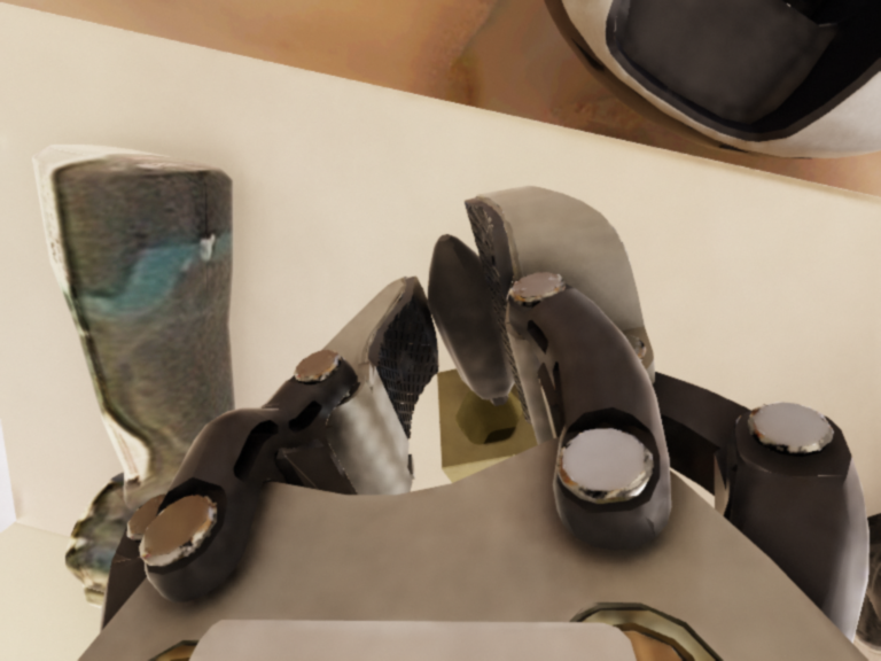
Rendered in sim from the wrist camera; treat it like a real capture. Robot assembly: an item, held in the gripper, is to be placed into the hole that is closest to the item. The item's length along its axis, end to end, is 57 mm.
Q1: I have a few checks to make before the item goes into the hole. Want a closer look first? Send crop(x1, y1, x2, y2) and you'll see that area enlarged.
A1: crop(350, 170, 690, 510)
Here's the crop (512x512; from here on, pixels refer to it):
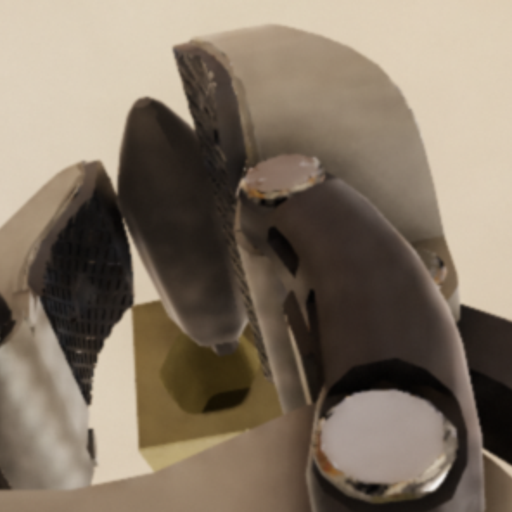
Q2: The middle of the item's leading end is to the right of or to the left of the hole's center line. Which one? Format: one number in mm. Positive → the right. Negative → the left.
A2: 5
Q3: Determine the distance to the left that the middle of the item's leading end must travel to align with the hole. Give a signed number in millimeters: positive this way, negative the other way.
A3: 5
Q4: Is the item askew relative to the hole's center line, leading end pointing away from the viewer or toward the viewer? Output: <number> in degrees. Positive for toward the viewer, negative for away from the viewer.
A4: 11
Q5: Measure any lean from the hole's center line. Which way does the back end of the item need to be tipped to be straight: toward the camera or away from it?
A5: The back end needs to be tipped toward the camera.
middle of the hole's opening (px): (209, 367)
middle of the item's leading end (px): (225, 345)
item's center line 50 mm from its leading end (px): (155, 139)
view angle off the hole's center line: 31°
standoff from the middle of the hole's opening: 5 mm
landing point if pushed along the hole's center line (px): (230, 356)
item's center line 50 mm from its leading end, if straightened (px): (156, 182)
